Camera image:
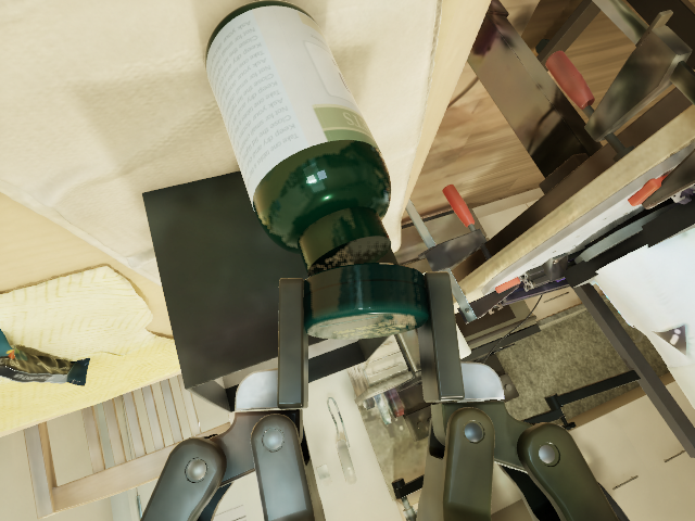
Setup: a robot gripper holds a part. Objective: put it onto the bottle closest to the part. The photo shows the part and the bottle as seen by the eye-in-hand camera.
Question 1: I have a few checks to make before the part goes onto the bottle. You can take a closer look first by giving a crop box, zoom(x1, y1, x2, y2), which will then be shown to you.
zoom(280, 160, 470, 350)
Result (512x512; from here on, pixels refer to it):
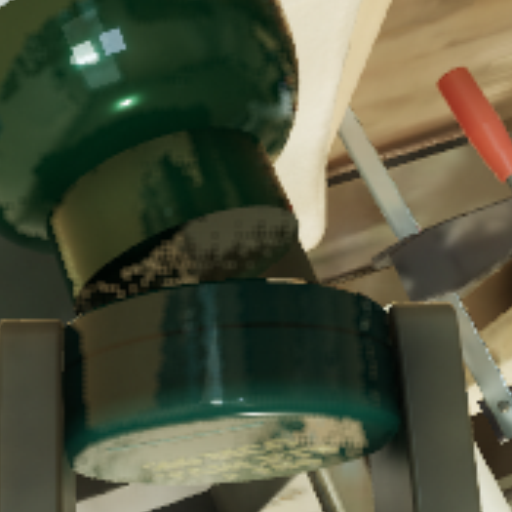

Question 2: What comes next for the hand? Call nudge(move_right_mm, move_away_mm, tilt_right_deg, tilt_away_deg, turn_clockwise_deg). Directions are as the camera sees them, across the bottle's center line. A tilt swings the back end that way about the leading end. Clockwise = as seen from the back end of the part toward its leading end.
nudge(-0.5, 4.1, 17, 2, 0)
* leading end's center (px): [219, 336]
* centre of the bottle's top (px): [188, 270]
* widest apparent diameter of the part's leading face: 335 px
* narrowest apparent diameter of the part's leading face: 103 px
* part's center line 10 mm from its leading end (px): [227, 418]
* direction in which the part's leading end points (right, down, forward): [-0.07, -0.93, 0.36]
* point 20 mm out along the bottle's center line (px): [248, 415]
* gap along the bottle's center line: 10.8 mm
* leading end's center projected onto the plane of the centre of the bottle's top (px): [187, 258]
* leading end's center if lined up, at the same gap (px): [220, 346]
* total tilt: 17°
